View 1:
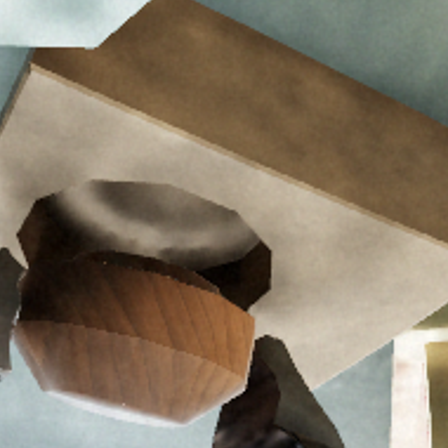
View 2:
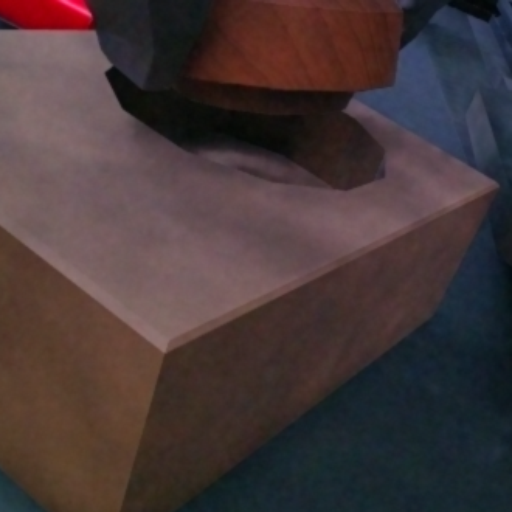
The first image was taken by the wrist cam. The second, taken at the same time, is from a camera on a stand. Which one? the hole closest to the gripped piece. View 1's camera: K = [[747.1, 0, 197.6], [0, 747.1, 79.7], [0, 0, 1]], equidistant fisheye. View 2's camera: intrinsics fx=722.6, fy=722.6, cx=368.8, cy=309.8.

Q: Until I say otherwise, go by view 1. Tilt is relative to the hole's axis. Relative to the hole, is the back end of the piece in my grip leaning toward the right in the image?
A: No

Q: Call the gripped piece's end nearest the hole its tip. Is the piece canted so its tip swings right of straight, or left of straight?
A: Right

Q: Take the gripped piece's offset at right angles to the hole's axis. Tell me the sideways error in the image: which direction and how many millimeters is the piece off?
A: Right, 1 mm

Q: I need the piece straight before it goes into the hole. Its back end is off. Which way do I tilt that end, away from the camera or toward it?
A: Toward the camera.

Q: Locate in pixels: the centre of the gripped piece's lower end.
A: [145, 280]

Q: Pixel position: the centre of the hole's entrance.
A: [143, 264]

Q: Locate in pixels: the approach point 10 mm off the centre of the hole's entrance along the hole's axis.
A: [136, 309]

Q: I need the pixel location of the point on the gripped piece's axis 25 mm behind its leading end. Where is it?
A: [113, 409]

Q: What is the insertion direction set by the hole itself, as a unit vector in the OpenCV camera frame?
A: [0.10, -0.66, 0.75]

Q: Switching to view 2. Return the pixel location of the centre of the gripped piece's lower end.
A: [262, 96]

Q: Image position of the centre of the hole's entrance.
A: [255, 114]

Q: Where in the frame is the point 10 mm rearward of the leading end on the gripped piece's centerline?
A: [265, 33]

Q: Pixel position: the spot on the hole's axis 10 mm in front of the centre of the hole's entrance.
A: [272, 58]

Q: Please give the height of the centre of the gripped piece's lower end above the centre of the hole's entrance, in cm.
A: 0.4 cm

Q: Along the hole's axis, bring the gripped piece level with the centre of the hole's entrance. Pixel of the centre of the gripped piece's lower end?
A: [256, 117]

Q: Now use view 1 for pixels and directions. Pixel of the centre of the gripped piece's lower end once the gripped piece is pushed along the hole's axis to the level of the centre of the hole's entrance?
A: [148, 264]

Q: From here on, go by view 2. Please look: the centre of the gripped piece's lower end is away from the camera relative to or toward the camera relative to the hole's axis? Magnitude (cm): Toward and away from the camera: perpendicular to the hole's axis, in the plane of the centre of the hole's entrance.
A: toward, 0.1 cm

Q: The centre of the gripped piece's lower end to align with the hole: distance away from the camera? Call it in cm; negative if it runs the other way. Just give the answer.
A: 0.1
